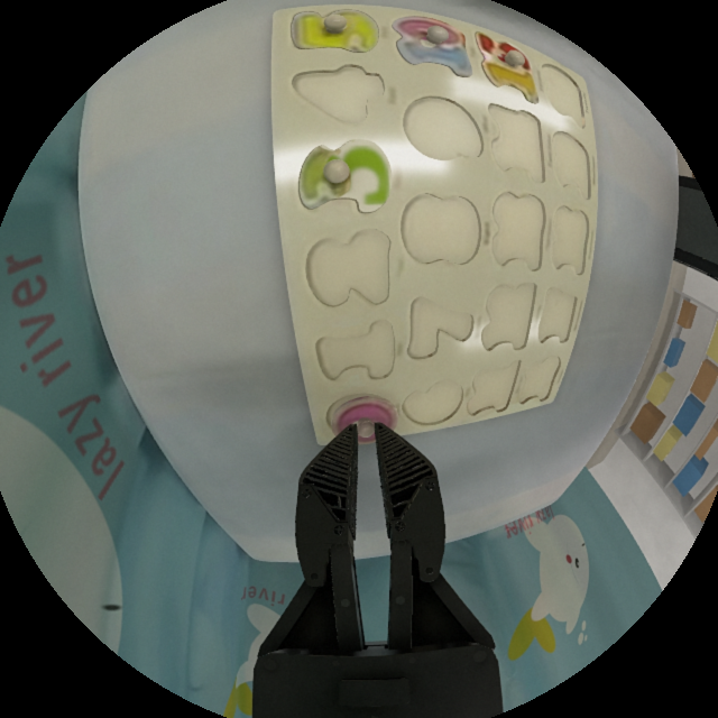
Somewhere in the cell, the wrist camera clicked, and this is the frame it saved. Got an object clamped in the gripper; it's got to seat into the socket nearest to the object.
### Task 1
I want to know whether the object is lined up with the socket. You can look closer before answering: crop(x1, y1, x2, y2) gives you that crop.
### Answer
crop(310, 350, 440, 480)
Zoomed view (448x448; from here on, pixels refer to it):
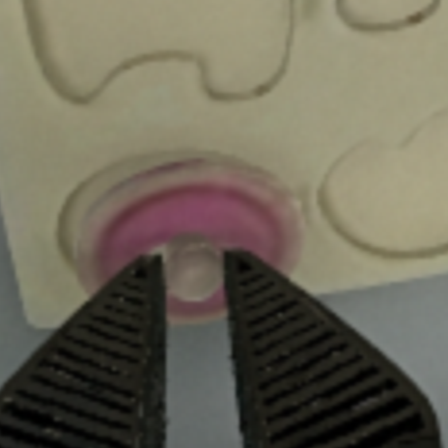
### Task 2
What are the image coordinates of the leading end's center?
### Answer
(190, 244)
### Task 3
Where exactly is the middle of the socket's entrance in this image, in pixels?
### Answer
(170, 229)
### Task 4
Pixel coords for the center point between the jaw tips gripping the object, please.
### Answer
(193, 263)
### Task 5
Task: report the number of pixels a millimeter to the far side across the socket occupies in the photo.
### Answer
3.7
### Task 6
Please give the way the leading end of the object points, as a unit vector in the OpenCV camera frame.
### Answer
[-0.14, -0.44, 0.89]
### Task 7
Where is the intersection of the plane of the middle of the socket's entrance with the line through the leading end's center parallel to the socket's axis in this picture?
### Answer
(186, 226)
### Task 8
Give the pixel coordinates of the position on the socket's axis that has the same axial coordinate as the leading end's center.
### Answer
(173, 247)
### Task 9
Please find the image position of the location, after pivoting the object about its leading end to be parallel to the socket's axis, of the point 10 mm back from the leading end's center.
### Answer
(197, 281)
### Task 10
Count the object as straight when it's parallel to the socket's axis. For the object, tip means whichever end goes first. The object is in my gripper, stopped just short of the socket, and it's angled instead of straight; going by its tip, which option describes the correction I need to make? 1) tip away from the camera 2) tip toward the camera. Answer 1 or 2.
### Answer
2
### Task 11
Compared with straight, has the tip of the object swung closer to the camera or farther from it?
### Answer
farther
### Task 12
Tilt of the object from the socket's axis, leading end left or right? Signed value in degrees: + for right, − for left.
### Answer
-2
